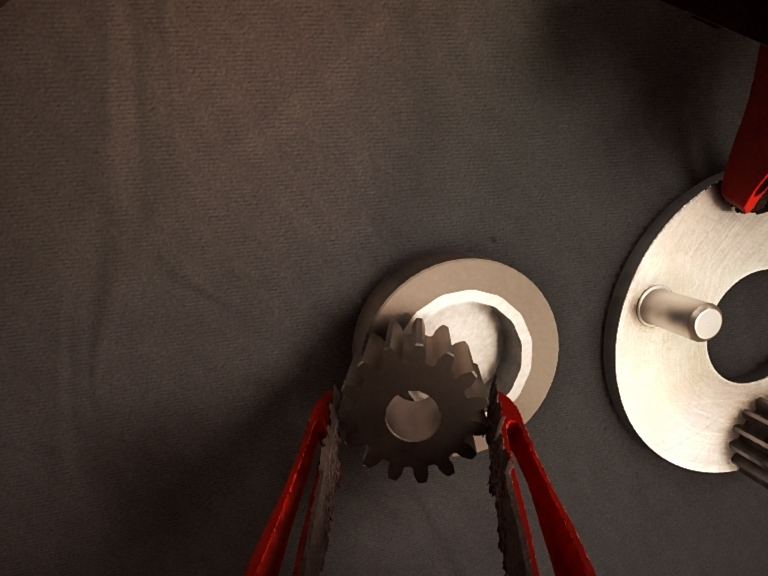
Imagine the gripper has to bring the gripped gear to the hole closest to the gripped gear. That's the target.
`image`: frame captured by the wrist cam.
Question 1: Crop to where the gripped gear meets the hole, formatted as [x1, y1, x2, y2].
[260, 170, 640, 550]
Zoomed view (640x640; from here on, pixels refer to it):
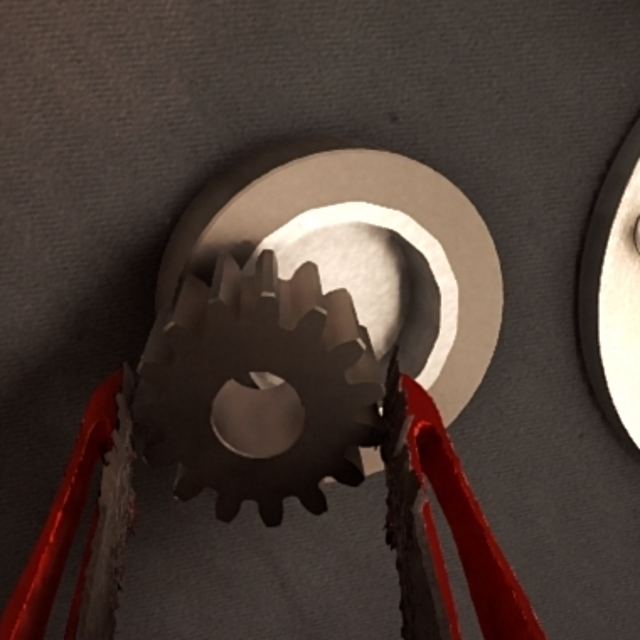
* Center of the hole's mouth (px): (344, 324)
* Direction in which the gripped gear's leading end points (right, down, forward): [0.07, -0.22, 0.97]
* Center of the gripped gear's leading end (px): (259, 352)
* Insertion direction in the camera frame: [-0.21, -0.22, 0.95]
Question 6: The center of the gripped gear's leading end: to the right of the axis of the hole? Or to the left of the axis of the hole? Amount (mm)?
20 mm left
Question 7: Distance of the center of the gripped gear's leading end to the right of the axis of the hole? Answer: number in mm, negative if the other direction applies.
-20
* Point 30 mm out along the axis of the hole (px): (408, 386)
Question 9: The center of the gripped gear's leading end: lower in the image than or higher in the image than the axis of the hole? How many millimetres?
2 mm lower
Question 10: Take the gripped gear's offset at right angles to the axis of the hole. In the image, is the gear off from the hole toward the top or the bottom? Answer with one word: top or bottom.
bottom
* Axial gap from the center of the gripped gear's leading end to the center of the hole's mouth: 7 mm
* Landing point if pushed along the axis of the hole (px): (250, 339)
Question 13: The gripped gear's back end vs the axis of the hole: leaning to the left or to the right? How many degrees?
16 deg left
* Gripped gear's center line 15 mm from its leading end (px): (258, 386)
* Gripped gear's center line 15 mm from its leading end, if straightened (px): (282, 386)
